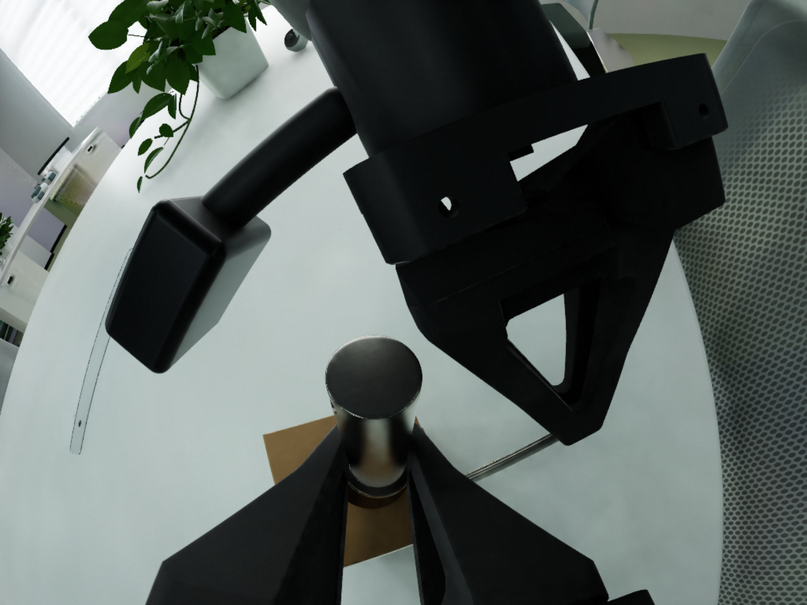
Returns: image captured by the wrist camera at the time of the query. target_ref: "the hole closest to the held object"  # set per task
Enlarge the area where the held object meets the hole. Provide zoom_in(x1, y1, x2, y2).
zoom_in(260, 340, 490, 570)
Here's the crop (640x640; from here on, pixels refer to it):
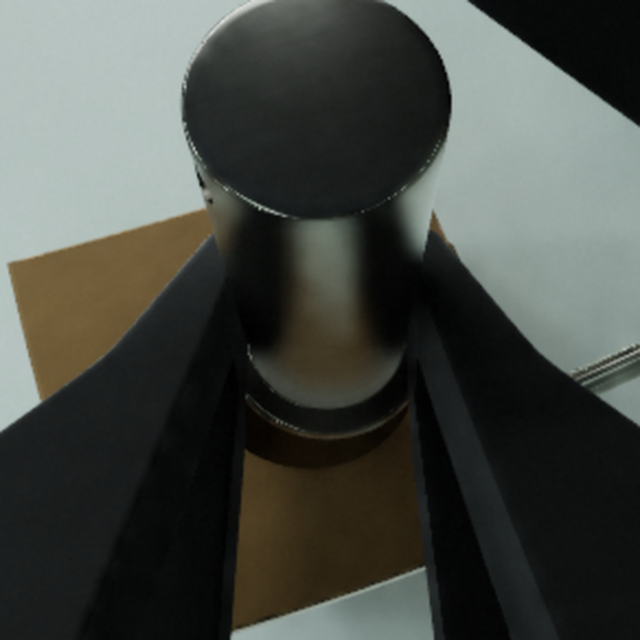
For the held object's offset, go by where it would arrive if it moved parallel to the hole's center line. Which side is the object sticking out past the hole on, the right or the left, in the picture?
right
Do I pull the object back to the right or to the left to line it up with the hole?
left
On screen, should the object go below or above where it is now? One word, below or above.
below
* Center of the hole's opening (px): (308, 363)
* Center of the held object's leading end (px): (326, 342)
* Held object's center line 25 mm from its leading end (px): (323, 278)
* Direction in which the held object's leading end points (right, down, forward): [-0.05, 0.64, 0.76]
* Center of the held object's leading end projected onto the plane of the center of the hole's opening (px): (327, 358)
